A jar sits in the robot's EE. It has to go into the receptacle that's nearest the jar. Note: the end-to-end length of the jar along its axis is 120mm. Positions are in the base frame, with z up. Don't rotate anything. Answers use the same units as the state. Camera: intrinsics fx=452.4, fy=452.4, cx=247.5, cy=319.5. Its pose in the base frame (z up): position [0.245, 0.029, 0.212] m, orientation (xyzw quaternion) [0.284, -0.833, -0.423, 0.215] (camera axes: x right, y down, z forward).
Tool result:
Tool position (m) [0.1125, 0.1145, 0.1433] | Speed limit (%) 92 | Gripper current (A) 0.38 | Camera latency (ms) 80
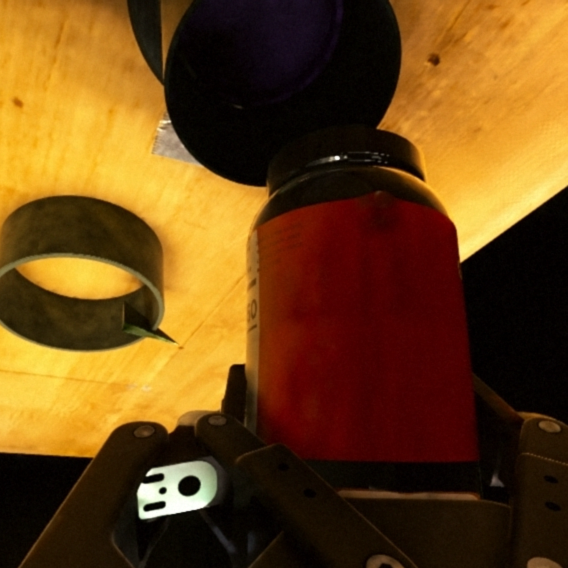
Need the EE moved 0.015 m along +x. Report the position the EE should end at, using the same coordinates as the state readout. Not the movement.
[0.1275, 0.1145, 0.1433]

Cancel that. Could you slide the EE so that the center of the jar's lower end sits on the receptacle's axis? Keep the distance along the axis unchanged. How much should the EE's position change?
[0.0320, -0.0039, 0.0000]
